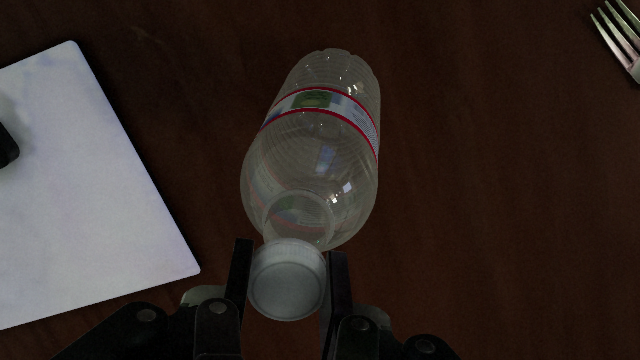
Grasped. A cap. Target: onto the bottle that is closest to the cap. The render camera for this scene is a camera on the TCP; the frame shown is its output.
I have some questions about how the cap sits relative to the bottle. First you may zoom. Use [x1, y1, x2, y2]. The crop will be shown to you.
[220, 190, 360, 330]
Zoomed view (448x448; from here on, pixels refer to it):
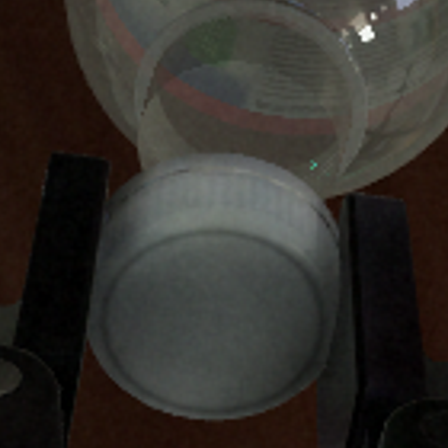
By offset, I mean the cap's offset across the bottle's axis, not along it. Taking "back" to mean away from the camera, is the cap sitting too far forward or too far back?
too far back
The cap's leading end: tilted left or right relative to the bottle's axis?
left
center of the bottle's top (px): [238, 151]
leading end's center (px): [215, 260]
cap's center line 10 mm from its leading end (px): [213, 313]
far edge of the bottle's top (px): [216, 234]
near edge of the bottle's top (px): [261, 63]
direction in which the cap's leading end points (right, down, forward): [-0.03, -0.43, 0.90]
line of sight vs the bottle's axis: 32.2°
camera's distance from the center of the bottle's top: 22.1 cm
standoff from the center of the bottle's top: 16.8 mm
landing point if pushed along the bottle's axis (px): [236, 180]
